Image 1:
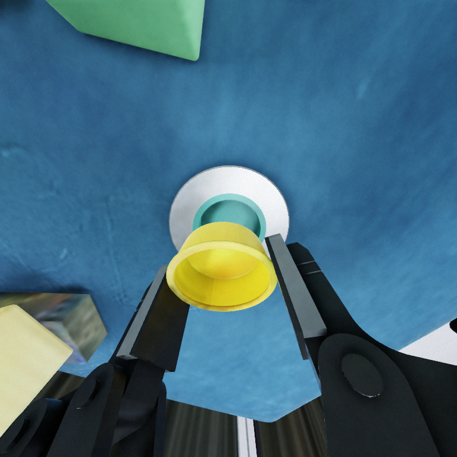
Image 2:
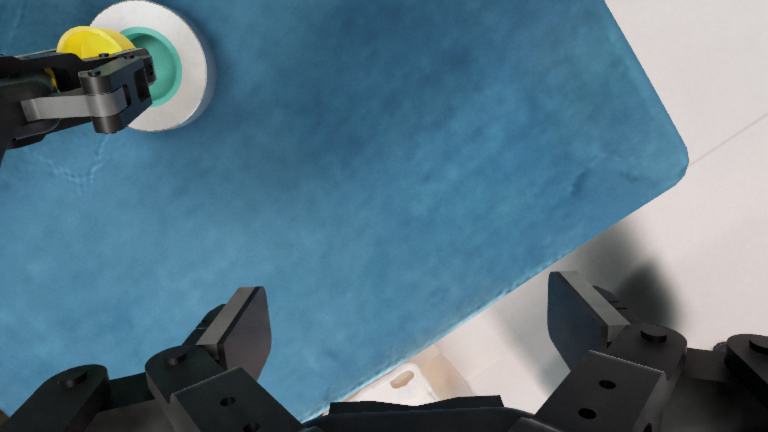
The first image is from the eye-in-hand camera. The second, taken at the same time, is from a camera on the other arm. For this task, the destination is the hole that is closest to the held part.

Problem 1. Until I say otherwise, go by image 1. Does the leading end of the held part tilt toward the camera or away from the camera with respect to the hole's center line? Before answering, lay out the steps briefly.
Leading end at [223, 253]
10 mm back along its center line: [222, 268]
If it were straight, that would be at [223, 264]
The difference has a component of 3.8 px away from the camera
At about 1.74 px/mm, that's 3.8 / 1.74 = 2.2 mm
Its tail end leans asin(2.2 / 10) = 13° that way, so its leading end points toward the camera
Final answer: toward
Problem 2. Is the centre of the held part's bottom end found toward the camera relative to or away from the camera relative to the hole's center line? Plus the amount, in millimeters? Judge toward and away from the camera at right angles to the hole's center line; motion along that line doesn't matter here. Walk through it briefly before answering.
Image 1: leading end at [223, 253], hole at [229, 230]
Image 2: leading end at [112, 63], hole at [143, 67]
Let g be the gap along the axis, d the offset away from image 1's camera, and s the offset to the right in image 1
s ≈ -4.1 mm
In image 1 it looks 12.0 mm out along the axis: 0.39 g + 0.92 d + 0.04 s = 12.0
In image 2 it looks -1.4 mm across the axis (down is positive): 0.97 d + 0.26 s = -1.4
Solving: g = 32.0 mm, d = -0.3 mm
Final answer: 0.3 mm toward
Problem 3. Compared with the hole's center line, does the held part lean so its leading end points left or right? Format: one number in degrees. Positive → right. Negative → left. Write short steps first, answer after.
Leading end at [223, 253]
10 mm back along its center line: [222, 268]
If it were straight, that would be at [223, 264]
The difference has a component of 0.5 px left
At about 2.11 px/mm, that's 0.5 / 2.11 = 0.2 mm
Its tail end leans asin(0.2 / 10) = 1° that way, so its leading end points right
Final answer: 1
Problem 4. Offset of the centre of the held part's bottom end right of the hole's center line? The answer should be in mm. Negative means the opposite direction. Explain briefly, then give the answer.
Leading end at [223, 253], hole at [229, 230]
Gap along the axis ≈ 32.1 mm
Pushed straight in, it lands at [224, 230]
Its miss has a component of 5.5 px left
Scale that way ≈ 1.35 px/mm
Offset = 5.5 / 1.35 = 4.1 mm
Final answer: -4.1
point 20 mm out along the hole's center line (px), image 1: [230, 243]
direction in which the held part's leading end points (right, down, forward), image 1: [0.00, -0.57, 0.82]
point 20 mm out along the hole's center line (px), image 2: [128, 66]
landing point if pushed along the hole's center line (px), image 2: [137, 65]
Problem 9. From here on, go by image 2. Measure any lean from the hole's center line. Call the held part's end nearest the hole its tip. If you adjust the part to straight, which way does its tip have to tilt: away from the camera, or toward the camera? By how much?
Away from the camera, 5 degrees
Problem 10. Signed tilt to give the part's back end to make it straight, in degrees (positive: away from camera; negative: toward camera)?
-5°
